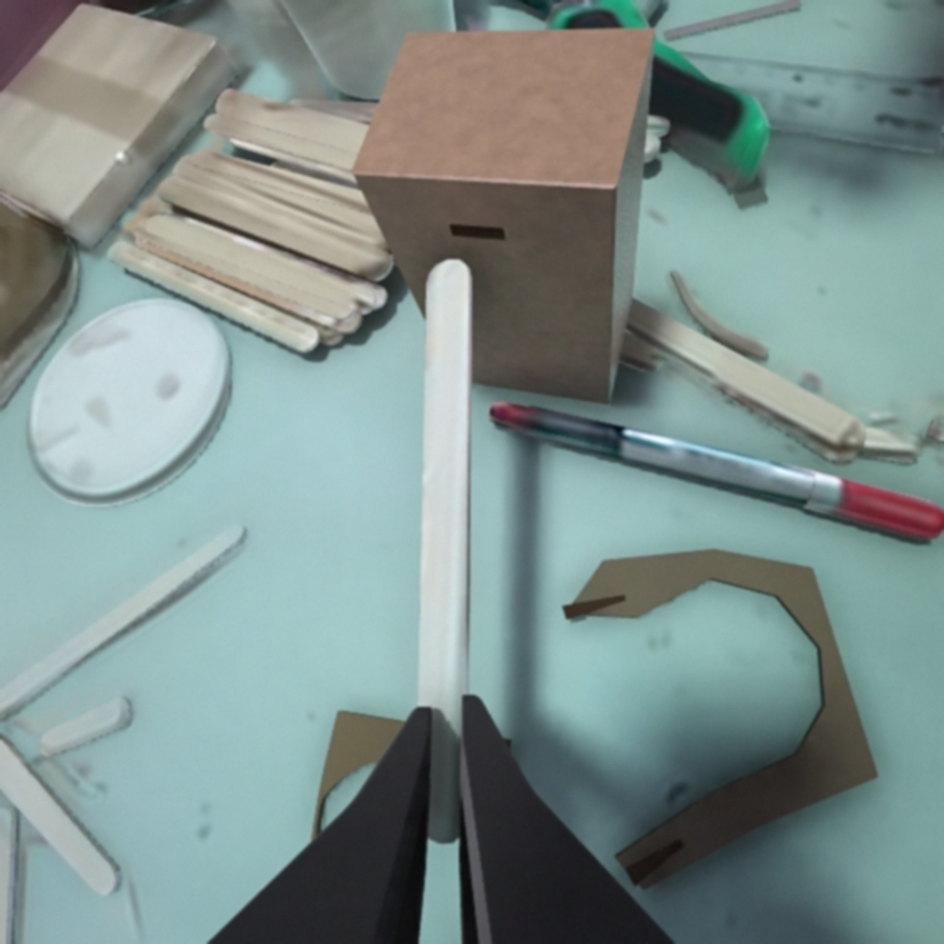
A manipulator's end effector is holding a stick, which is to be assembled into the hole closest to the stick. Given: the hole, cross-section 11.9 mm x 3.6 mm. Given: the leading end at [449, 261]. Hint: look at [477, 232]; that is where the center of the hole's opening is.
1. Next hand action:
Tilt the stick's tail end 16 deg left and 3 deg toward the camera, pivoting on its leading end. Twist it 11 deg clockwise, as seen from its tail end. Move the stick 3.7 mm right and 5.4 mm toward the camera. Then slide it straight in.
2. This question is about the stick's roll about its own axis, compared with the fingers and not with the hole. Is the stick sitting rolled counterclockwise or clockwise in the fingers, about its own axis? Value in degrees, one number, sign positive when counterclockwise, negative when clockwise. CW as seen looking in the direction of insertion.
25
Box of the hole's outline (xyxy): [448, 223, 506, 240]
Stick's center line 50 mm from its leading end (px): [445, 493]
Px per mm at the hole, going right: 4.9
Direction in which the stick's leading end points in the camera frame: [0.01, -0.98, 0.18]
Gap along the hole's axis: 5.3 mm
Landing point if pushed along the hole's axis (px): [455, 241]
